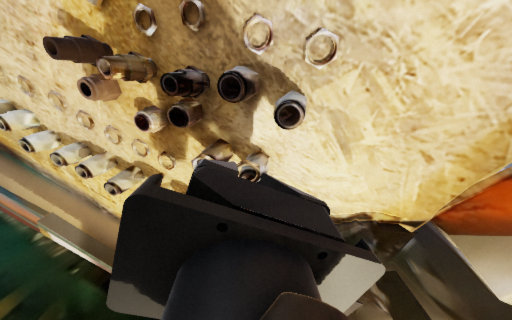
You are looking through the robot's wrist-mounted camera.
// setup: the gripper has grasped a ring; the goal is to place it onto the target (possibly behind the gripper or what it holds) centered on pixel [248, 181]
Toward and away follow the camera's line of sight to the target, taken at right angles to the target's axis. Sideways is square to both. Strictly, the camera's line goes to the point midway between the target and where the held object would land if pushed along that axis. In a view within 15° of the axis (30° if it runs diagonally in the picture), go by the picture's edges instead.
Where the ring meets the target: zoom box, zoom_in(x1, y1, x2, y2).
zoom_in(210, 100, 310, 200)
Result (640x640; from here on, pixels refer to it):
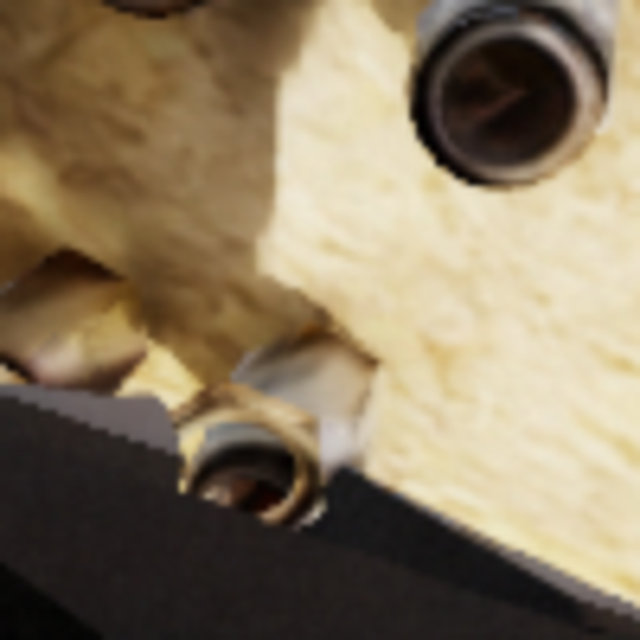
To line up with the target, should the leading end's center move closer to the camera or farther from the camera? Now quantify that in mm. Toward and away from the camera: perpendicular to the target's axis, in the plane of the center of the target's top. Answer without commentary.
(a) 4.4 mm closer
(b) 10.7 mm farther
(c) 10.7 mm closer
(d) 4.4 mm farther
b
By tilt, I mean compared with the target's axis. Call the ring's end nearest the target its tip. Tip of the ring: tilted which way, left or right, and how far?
15° to the left
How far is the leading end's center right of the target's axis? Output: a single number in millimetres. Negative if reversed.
-5.9
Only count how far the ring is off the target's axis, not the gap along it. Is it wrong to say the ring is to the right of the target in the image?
Yes
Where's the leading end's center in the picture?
[233, 465]
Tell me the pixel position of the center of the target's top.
[247, 521]
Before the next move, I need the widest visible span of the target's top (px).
138 px
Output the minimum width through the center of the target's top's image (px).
109 px
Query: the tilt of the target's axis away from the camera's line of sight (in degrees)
38°
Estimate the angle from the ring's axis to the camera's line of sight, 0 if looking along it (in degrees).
32°
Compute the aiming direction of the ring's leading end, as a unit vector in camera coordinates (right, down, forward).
[-0.01, -0.47, 0.88]
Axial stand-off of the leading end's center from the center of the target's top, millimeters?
3.8 mm
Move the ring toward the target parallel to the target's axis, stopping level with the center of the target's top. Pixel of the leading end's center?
[241, 452]
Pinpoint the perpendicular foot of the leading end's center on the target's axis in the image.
[239, 535]
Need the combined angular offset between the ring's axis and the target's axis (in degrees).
16°
